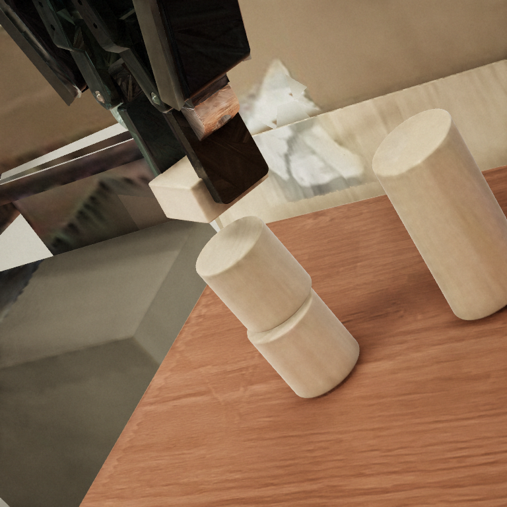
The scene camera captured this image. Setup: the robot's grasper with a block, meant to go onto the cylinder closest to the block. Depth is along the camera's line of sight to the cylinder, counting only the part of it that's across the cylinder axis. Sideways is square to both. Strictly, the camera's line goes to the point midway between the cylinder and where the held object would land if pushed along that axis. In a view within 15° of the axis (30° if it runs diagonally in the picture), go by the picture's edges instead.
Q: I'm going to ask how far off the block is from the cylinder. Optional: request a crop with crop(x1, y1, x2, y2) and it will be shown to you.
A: crop(140, 110, 350, 320)
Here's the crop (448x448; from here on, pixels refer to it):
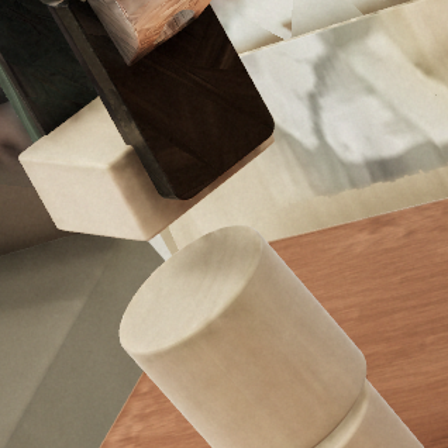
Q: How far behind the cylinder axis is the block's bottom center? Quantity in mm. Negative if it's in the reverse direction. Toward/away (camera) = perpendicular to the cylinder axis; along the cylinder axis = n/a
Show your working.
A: Bottom at [168, 185], cylinder at [188, 286]
Gap along the axis ≈ 15.3 mm
Pushed straight on, it lands at [224, 251]
Its miss has a component of 2.8 px away from the viewer
Scale that way ≈ 2.62 px/mm
Offset = 2.8 / 2.62 = 1.1 mm
Final answer: 1.1
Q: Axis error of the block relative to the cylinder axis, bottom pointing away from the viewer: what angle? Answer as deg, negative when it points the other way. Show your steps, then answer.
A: If it were straight, the block would be seen about 66° from end-on
It's seen about 71° from end-on
Its upper end leans 71 - 66 = 5° away from the viewer, so its bottom points toward the viewer
Final answer: -5
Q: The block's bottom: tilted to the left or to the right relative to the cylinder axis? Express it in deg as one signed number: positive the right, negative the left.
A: -11
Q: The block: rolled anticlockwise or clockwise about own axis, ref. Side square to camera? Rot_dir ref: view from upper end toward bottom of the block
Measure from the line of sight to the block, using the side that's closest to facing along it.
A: anticlockwise
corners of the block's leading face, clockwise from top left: [55, 231], [186, 130], [282, 138], [148, 243]
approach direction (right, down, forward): [0.59, 0.68, 0.44]
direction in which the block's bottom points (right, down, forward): [0.46, 0.81, 0.36]
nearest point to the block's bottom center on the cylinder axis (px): [131, 221]
